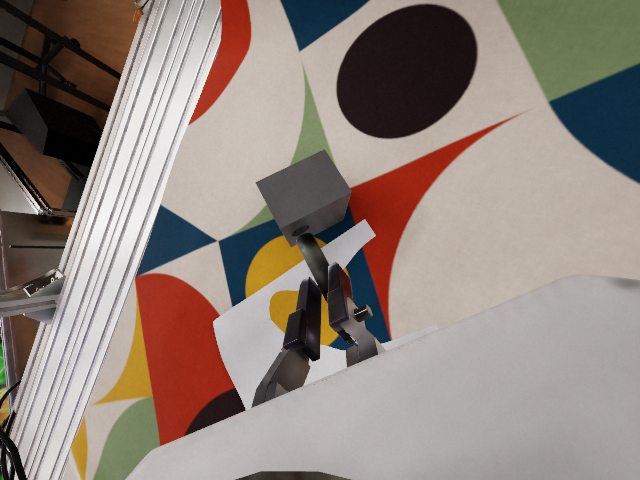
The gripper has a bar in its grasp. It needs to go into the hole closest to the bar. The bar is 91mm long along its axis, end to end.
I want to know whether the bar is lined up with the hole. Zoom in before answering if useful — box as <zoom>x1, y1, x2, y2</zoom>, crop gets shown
<zoom>250, 220, 350, 320</zoom>
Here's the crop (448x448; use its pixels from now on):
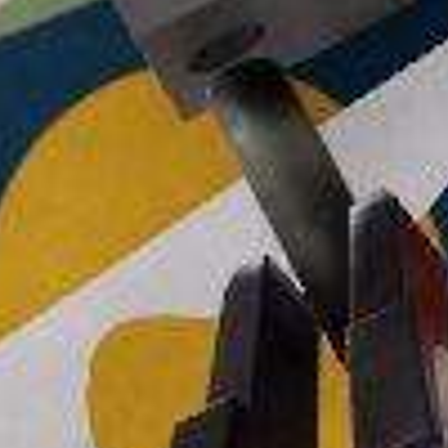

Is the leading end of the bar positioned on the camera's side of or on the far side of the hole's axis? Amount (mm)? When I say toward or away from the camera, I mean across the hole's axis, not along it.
Unclear from this view: somewhere between 3.0 mm to the camera's side and 9.0 mm to the far side. A closer look or another angle would help.
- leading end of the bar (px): (234, 65)
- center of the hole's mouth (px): (226, 49)
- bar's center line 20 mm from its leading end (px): (286, 162)
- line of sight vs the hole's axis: 72°
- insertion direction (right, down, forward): [-0.48, -0.85, 0.22]
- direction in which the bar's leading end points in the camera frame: [-0.47, -0.86, 0.20]
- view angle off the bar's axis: 75°
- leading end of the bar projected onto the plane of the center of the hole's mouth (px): (227, 51)
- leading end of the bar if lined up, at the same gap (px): (234, 63)
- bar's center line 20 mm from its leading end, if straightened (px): (287, 161)
